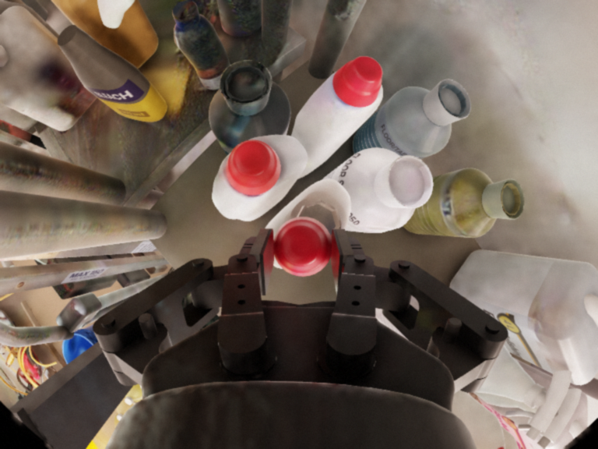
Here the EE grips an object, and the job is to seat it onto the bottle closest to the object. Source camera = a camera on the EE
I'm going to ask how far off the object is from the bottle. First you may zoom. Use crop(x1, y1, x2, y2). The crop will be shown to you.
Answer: crop(240, 170, 390, 320)
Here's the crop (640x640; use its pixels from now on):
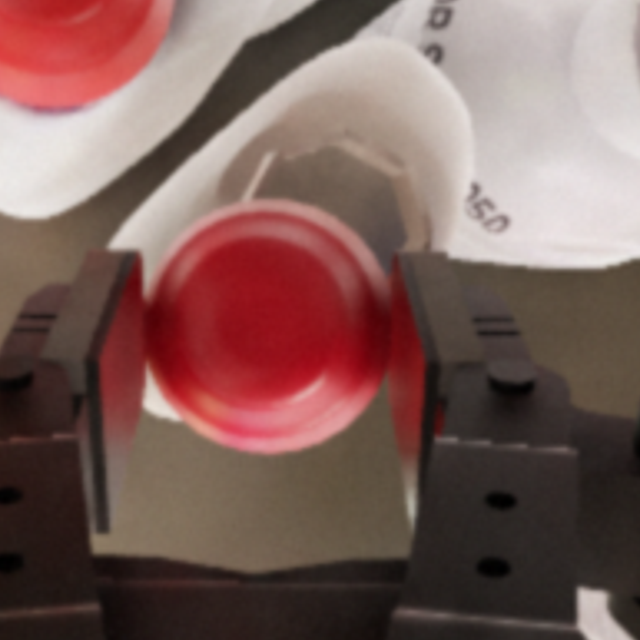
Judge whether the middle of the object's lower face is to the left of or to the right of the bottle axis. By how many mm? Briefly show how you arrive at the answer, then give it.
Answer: Leading end at (268, 325), bottle at (339, 230)
Gap along the axis ≈ 3.7 mm
Pushed straight on, it lands at (264, 323)
Its miss has a component of 74.6 px left
Scale that way ≈ 6.99 px/mm
Offset = 74.6 / 6.99 = 10.7 mm
=> left, 10.7 mm
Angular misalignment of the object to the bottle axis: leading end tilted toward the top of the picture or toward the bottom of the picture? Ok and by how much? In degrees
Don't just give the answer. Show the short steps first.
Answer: Leading end at (268, 325)
20 mm back along its center line: (262, 324)
If it were straight, that would be at (289, 339)
The difference has a component of 15.1 px toward the top of the picture
At about 8.18 px/mm, that's 15.1 / 8.18 = 1.8 mm
Its tail end leans asin(1.8 / 20) = 5° that way, so its leading end points toward the bottom of the picture
=> down, 5°
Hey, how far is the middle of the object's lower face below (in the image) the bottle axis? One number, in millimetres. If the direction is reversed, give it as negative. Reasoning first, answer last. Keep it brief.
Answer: Leading end at (268, 325), bottle at (339, 230)
Gap along the axis ≈ 3.7 mm
Pushed straight on, it lands at (264, 323)
Its miss has a component of 93.3 px toward the bottom of the picture
Scale that way ≈ 7.07 px/mm
Offset = 93.3 / 7.07 = 13.2 mm
=> +13.2
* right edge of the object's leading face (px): (394, 324)
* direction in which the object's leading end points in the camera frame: [0.05, 0.09, 1.00]
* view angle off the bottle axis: 11°
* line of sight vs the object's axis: 2°
